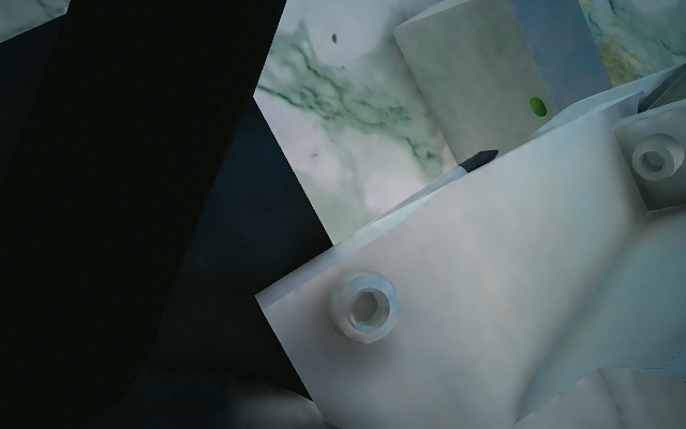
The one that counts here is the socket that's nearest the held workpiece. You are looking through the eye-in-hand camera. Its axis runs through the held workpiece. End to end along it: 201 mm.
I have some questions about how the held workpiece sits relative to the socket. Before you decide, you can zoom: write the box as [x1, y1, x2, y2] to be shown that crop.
[390, 30, 580, 220]
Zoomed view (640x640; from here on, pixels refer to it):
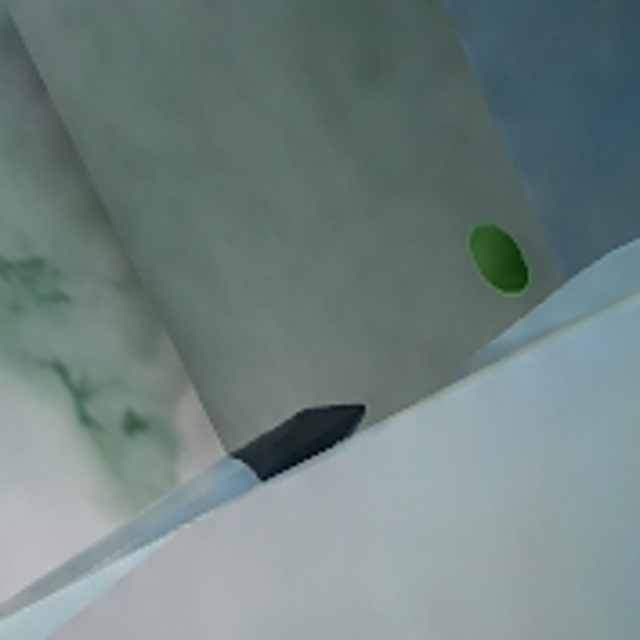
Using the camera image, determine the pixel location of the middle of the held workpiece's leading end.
(361, 408)
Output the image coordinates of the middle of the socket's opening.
(498, 259)
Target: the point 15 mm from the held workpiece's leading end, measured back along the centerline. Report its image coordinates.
(241, 489)
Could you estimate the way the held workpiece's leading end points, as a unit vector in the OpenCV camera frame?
[0.76, -0.48, 0.43]
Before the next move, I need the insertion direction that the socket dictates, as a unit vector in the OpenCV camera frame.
[0.81, -0.53, 0.26]
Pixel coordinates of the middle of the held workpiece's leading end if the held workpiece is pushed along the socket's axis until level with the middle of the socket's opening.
(528, 294)
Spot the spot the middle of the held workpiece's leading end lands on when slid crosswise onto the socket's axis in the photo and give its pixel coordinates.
(331, 371)
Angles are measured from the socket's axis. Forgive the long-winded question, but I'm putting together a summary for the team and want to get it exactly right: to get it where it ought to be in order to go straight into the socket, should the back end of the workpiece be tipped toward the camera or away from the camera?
Away
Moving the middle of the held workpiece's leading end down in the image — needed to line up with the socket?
no
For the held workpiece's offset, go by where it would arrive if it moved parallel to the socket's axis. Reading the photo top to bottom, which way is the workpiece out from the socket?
Toward the bottom
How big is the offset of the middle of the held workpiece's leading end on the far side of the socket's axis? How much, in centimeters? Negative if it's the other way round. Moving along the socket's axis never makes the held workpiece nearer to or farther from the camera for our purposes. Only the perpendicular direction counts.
-0.06
